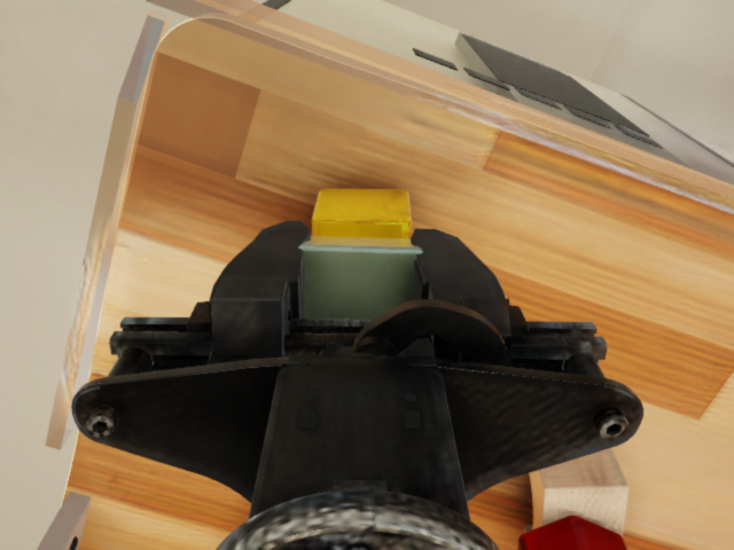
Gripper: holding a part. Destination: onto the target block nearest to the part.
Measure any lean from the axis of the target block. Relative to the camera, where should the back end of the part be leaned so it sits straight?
Away from the camera
